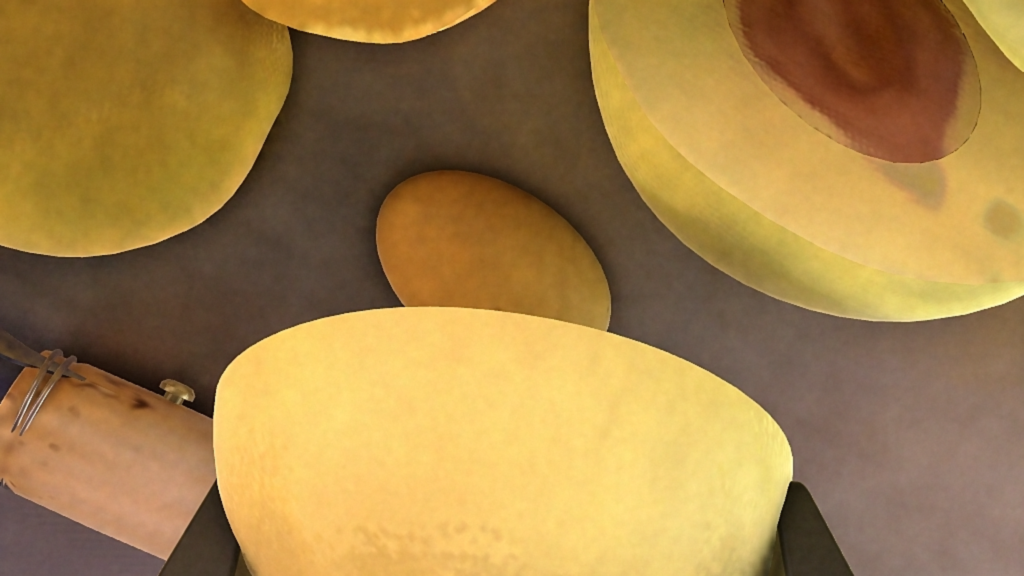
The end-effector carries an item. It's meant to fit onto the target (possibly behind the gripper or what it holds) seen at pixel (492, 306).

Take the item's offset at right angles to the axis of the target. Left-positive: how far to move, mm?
5.0 mm
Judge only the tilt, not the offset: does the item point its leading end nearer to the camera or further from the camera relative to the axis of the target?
nearer
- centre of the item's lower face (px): [512, 449]
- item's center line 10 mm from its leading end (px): [508, 529]
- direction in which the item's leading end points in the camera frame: [0.05, -0.83, 0.56]
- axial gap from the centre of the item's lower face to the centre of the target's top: 35.9 mm
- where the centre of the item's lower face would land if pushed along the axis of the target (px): [525, 310]
